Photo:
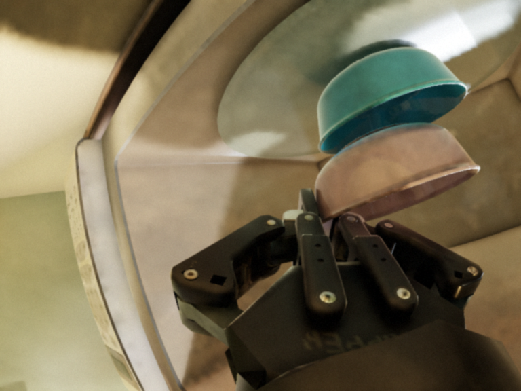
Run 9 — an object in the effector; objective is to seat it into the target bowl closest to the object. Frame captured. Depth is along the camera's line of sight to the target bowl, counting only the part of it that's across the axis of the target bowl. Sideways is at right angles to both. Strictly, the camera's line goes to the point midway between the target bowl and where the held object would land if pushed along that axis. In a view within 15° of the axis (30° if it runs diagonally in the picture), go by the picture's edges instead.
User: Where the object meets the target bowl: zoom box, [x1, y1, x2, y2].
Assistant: [200, 0, 510, 310]
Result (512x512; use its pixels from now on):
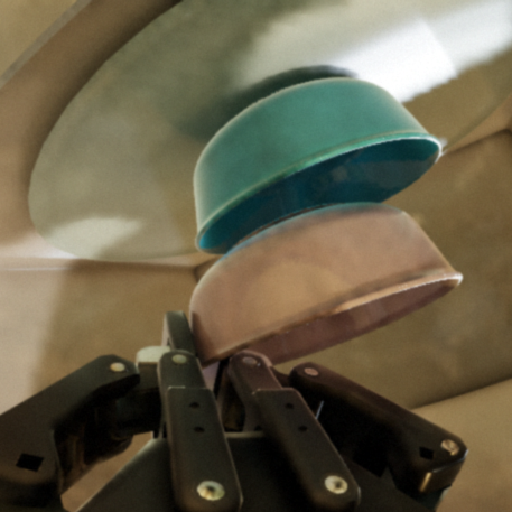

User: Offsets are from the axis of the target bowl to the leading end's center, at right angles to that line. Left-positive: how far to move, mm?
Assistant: -18.0 mm

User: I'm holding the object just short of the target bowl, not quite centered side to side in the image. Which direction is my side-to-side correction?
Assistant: Rightward.

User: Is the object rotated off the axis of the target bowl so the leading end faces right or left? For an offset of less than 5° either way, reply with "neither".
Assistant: neither

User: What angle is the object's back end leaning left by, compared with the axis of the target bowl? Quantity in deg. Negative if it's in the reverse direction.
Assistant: -1.3

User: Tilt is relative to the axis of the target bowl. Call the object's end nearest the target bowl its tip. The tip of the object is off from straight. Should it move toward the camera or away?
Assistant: toward
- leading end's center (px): (293, 243)
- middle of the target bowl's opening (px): (322, 204)
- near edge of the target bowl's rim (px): (313, 163)
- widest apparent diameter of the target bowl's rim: 255 px
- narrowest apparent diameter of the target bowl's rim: 63 px
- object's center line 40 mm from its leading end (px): (327, 335)
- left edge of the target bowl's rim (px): (206, 252)
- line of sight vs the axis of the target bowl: 77.4°
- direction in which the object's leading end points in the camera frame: [-0.23, -0.93, 0.27]
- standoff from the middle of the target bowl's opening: 12.0 mm
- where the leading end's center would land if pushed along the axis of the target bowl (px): (282, 216)
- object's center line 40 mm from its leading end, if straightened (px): (326, 336)
